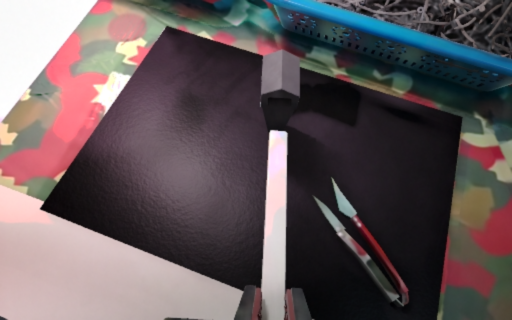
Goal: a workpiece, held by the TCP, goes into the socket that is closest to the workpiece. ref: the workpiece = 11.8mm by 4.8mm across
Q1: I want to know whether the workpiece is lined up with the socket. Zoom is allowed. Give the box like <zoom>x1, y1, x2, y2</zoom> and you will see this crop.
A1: <zoom>200, 80, 330, 210</zoom>
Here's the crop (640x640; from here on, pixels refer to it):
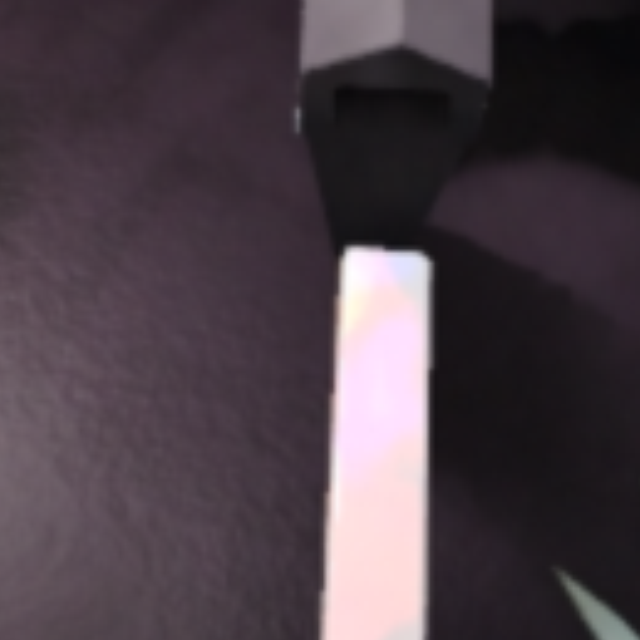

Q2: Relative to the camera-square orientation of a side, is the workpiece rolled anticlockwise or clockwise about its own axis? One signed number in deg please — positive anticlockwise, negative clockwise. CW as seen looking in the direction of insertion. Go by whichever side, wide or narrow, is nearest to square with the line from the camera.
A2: -6

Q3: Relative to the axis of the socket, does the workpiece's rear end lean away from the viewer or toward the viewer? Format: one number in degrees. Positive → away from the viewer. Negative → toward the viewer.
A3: -9

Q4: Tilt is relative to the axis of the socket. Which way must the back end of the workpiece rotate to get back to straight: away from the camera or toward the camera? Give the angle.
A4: Away from the camera, 9°

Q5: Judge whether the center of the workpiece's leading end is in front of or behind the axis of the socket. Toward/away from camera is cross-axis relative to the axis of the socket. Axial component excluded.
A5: Behind
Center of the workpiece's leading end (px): (385, 258)
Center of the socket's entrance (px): (391, 108)
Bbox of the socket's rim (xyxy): [329, 84, 455, 131]
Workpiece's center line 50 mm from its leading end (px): (375, 584)
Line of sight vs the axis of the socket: 55°
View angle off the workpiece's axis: 51°

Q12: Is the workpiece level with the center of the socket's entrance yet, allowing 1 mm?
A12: No
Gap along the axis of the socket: 21.1 mm
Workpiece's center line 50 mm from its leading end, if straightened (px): (377, 611)
